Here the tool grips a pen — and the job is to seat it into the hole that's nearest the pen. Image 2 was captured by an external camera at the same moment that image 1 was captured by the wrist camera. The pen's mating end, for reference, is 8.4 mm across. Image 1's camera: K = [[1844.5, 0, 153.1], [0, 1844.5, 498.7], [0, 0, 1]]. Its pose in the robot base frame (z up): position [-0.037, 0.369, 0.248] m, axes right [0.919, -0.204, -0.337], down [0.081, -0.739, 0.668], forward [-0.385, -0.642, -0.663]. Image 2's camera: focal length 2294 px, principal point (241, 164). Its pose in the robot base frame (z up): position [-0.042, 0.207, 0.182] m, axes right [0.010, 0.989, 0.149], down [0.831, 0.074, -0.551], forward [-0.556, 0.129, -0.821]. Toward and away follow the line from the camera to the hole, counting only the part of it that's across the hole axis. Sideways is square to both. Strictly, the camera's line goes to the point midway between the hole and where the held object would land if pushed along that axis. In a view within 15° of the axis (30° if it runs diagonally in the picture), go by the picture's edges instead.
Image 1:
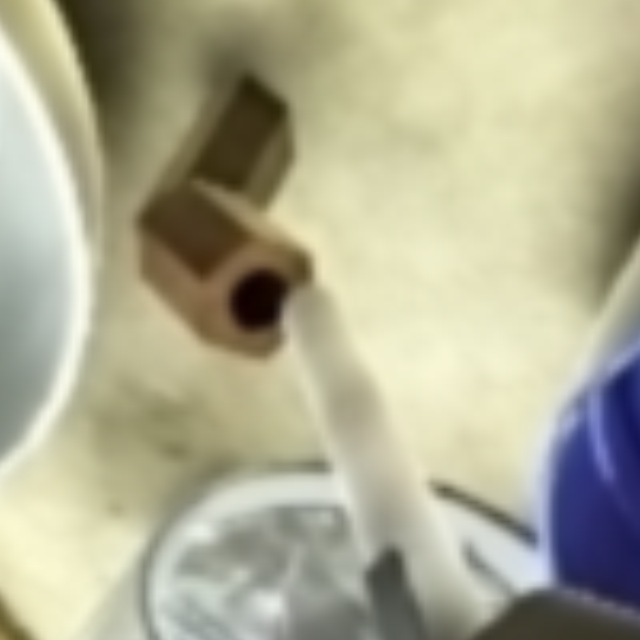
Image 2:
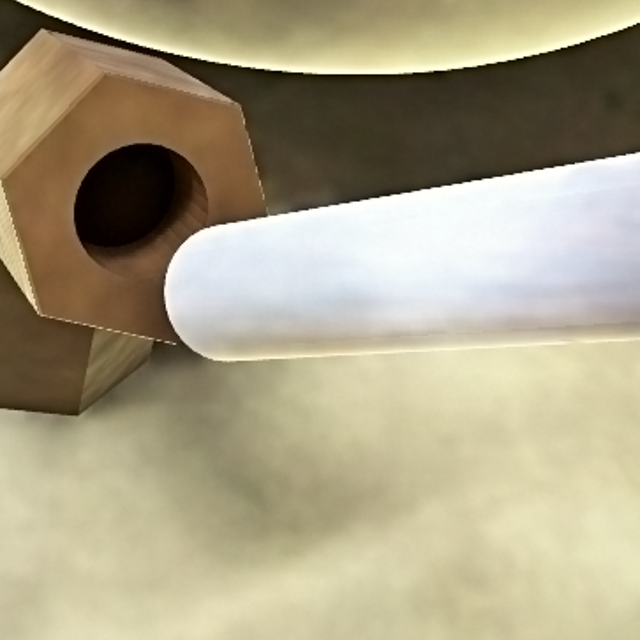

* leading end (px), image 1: (312, 313)
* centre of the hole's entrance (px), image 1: (259, 300)
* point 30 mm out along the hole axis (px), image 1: (352, 385)
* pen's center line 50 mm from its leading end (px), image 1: (363, 439)
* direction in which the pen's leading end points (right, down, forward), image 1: [-0.03, -0.37, 0.93]
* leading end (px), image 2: (222, 293)
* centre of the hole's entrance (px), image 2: (141, 211)
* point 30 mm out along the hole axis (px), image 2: (249, 312)
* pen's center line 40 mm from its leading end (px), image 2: (598, 250)
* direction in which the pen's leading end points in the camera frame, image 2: [-0.45, 0.10, 0.89]
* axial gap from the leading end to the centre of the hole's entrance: 14 mm
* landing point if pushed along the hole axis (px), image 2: (175, 249)
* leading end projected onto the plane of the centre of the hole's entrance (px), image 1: (271, 277)
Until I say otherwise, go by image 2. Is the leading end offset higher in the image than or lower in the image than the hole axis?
lower
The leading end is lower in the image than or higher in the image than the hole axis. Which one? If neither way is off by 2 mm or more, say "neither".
lower
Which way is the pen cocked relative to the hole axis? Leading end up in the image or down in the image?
down
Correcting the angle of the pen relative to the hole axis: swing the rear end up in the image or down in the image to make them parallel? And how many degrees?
down, 14°
